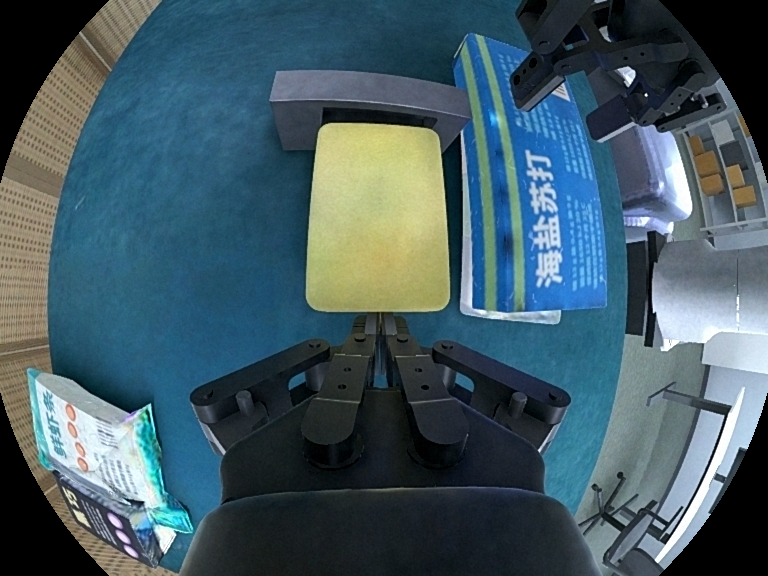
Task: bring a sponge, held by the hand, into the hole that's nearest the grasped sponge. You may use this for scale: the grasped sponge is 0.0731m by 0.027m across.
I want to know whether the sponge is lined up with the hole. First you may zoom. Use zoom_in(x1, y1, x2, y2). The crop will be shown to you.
zoom_in(250, 70, 550, 370)
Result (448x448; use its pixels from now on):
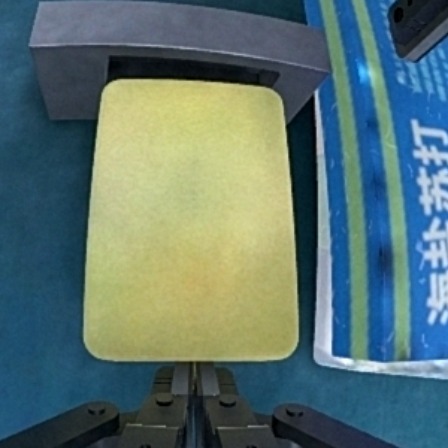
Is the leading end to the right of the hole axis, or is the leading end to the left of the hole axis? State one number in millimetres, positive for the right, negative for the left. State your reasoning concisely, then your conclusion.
Leading end at (191, 97), hole at (190, 79)
Gap along the axis ≈ 12.7 mm
Pushed straight in, it lands at (191, 75)
Its miss has a component of 1.1 px to the right
Scale that way ≈ 2.26 px/mm
Offset = 1.1 / 2.26 = 0.5 mm
Answer: 0.5
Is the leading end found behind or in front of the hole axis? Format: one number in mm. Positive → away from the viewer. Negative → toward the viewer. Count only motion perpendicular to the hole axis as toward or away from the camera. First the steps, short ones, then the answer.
Leading end at (191, 97), hole at (190, 79)
Gap along the axis ≈ 12.7 mm
Pushed straight in, it lands at (191, 75)
Its miss has a component of 4.5 px toward the viewer
Scale that way ≈ 1.23 px/mm
Offset = 4.5 / 1.23 = 3.7 mm
Answer: -3.7
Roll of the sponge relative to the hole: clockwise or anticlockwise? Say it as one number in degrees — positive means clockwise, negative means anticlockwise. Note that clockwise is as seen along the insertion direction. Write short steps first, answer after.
Across its leading end, its midline runs from (114, 96) to (266, 104)
Matched to the hole, that would run from (113, 92) to (264, 107)
So it's rolled about 5° anticlockwise
Answer: -5
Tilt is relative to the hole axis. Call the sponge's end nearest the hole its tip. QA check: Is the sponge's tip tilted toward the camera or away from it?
The tip is tilted 5° away from the camera.
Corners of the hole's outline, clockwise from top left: (104, 55), (282, 72), (260, 104), (105, 93)
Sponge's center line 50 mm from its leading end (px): (190, 200)
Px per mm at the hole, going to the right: 2.2
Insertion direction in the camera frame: [-0.01, -1.00, 0.01]
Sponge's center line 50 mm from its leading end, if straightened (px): (191, 204)
